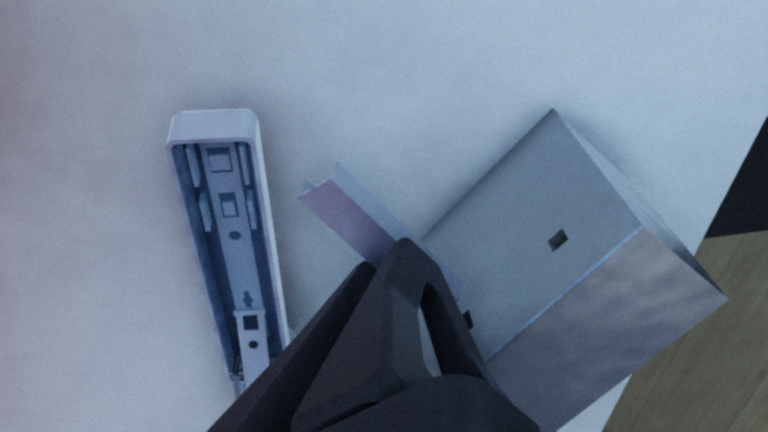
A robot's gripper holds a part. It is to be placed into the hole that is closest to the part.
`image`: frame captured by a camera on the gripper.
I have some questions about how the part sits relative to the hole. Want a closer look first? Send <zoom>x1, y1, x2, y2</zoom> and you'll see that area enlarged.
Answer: <zoom>290, 180, 540, 430</zoom>
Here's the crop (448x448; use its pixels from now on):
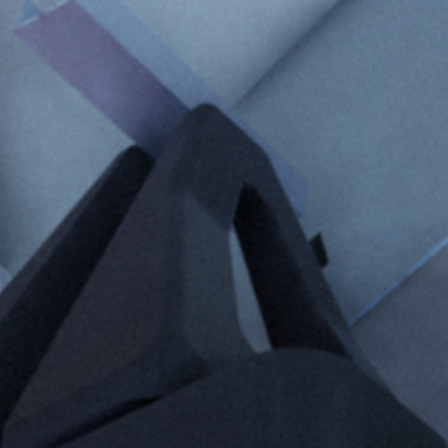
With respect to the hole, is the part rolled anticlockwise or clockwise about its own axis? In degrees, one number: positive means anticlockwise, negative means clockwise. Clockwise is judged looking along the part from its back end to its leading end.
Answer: -24
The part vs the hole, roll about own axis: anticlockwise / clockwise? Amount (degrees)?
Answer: 24 degrees clockwise
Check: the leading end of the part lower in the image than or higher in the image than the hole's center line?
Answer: higher
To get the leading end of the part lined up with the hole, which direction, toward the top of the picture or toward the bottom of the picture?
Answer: down
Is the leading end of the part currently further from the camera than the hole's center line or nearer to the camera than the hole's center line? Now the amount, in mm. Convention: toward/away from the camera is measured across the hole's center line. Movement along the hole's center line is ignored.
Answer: 0 mm
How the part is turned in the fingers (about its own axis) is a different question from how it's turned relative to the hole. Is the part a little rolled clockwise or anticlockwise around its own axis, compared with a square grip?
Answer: clockwise
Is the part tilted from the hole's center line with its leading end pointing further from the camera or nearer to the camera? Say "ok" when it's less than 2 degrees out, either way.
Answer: further
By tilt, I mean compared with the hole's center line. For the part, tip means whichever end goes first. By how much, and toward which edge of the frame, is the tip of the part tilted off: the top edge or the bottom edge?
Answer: 8° toward the bottom edge
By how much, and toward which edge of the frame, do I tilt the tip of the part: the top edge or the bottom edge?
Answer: 8° toward the top edge
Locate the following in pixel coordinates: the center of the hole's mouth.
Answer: [294, 273]
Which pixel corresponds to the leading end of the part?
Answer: [274, 210]
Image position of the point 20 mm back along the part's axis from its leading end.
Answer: [192, 134]
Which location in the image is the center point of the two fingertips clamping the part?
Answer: [193, 151]
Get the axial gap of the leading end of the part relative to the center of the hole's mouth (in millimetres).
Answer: 10
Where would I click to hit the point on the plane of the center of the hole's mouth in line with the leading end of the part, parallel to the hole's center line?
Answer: [317, 239]
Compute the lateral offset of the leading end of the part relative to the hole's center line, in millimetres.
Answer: 7
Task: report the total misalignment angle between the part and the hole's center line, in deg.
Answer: 9
